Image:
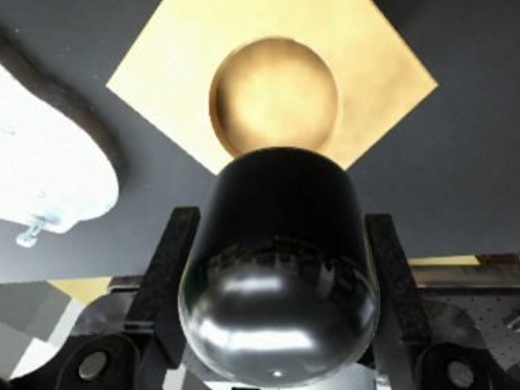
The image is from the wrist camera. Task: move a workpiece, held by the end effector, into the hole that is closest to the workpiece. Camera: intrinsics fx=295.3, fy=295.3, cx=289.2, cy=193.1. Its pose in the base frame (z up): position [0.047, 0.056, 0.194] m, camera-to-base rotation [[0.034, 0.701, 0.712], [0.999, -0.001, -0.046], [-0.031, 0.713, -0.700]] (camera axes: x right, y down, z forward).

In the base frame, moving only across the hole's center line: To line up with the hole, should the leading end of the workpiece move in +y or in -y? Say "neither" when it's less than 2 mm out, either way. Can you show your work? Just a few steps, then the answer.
Move right ≈ -6.2 mm, along [0.13, 0.99, 0.00]
Move away from the camera ≈ -29.5 mm, along [0.92, -0.12, 0.36]
y: -6.2 × 0.99 + -29.5 × -0.12 = -2.6 mm
Final answer: -y
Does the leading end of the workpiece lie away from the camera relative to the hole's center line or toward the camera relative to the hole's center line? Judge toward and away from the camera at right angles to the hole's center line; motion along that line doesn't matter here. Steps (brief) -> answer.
Leading end at (283, 210), hole at (275, 111)
Gap along the axis ≈ 30.8 mm
Pushed straight in, it lands at (284, 179)
Its miss has a component of 66.8 px away from the camera
Scale that way ≈ 2.26 px/mm
Offset = 66.8 / 2.26 = 29.6 mm
Final answer: Away
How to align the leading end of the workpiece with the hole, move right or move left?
Left
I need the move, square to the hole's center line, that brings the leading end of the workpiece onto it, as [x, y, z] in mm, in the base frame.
[-28.0, -2.8, -10.7]
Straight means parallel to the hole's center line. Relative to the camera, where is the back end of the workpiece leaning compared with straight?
Away from the camera
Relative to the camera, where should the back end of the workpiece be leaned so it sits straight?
Toward the camera
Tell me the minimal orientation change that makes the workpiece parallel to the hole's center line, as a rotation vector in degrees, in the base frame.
[-2, -15, 0]
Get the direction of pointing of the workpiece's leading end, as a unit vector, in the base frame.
[0.10, -0.02, -0.99]
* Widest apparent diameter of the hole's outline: 139 px
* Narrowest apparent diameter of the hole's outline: 134 px
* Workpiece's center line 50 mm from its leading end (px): (277, 361)
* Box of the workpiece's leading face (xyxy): [209, 146, 358, 257]
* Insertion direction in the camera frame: [-0.01, -0.41, 0.91]
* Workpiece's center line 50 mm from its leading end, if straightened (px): (280, 326)
